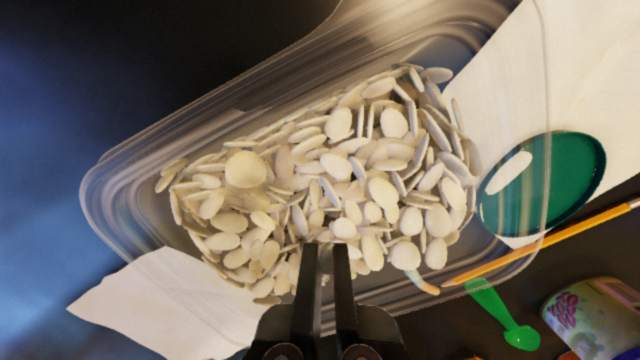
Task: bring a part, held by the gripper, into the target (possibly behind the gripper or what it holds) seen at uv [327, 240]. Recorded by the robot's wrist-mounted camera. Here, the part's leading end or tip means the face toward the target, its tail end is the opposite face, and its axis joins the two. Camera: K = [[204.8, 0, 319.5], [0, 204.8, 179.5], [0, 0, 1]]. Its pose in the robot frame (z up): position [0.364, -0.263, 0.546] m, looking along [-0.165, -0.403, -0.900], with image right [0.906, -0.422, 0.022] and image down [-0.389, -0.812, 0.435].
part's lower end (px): (330, 258)
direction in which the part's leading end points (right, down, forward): [-0.04, -0.51, 0.86]
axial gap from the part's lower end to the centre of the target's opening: 1.9 mm
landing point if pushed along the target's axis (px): (329, 254)

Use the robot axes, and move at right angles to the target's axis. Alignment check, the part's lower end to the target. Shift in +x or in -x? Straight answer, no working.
+x

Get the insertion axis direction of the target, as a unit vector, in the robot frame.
[0.00, 0.00, -1.00]

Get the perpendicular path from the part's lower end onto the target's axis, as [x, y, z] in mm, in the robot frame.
[2.7, 8.6, 0.0]

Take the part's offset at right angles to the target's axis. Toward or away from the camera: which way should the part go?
Toward the camera

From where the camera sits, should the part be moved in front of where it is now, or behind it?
in front

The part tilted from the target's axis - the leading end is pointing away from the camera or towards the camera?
towards

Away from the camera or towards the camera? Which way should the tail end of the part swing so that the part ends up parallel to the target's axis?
towards
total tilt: 5.1°
